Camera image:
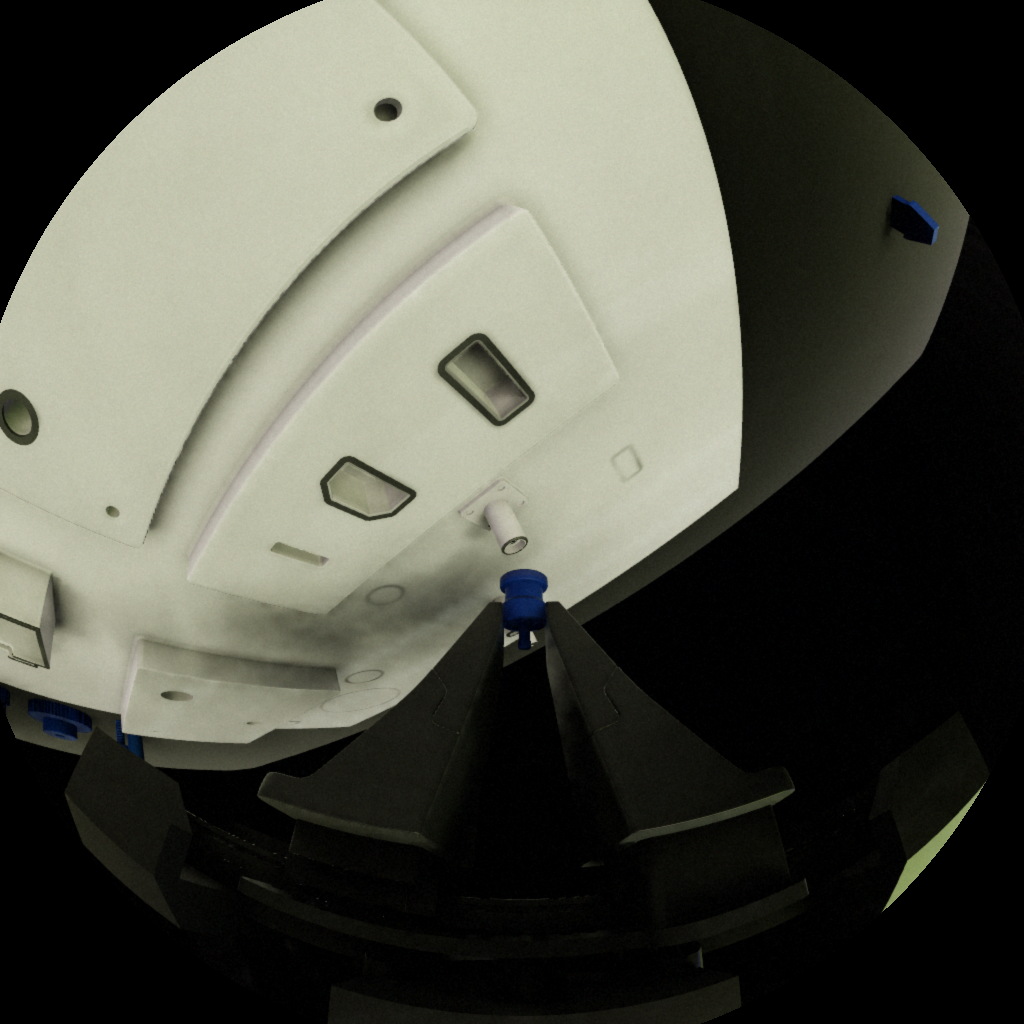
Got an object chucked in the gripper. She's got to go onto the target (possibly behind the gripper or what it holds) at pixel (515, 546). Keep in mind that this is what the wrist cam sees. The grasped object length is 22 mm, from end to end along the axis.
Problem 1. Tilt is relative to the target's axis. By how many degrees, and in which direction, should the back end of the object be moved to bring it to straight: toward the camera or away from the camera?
6°, away from the camera
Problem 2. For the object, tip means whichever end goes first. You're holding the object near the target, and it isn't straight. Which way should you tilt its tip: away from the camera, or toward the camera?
toward
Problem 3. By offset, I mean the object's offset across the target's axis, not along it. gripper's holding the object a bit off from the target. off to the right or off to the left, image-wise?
to the left
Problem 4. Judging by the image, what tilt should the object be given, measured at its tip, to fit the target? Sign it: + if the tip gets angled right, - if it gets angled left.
-22°
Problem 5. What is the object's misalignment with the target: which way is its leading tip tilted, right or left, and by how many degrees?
Right, 22 degrees
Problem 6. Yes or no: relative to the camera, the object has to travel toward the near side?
Yes
